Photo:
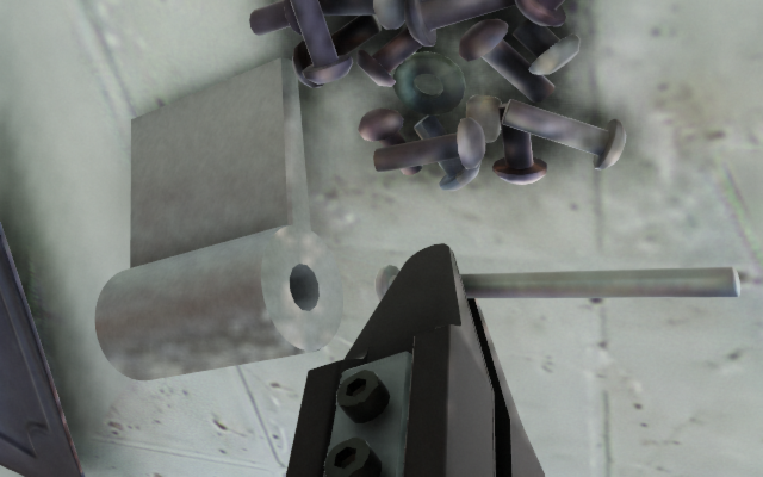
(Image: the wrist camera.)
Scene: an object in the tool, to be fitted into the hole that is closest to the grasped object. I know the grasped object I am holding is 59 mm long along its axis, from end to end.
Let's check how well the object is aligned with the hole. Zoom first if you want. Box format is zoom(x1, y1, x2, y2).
zoom(250, 97, 630, 477)
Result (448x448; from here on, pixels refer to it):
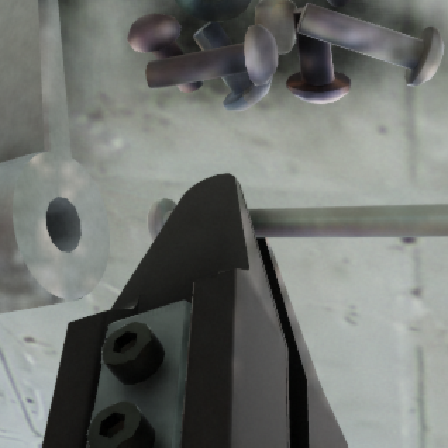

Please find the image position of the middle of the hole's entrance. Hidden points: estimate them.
(64, 224)

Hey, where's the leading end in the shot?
(155, 222)

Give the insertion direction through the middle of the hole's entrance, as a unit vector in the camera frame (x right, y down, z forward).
[-0.82, 0.20, 0.54]

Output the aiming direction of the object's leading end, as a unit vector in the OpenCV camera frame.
[-0.73, 0.05, 0.68]

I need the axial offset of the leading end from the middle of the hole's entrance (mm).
13.8 mm

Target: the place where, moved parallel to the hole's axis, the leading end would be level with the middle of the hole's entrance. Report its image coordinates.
(79, 238)

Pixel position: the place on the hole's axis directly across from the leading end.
(140, 207)

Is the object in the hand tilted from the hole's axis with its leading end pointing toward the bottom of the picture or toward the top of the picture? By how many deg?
Up, 8 degrees

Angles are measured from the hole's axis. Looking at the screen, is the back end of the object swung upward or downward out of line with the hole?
downward

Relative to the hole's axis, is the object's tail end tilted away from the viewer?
No

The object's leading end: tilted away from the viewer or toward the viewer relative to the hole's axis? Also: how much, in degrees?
Away, 10 degrees

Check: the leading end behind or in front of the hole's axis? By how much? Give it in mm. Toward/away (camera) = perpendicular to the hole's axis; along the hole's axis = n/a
Behind, 2.8 mm

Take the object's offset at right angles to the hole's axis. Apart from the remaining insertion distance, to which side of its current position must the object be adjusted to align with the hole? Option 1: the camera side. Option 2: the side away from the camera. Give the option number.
1
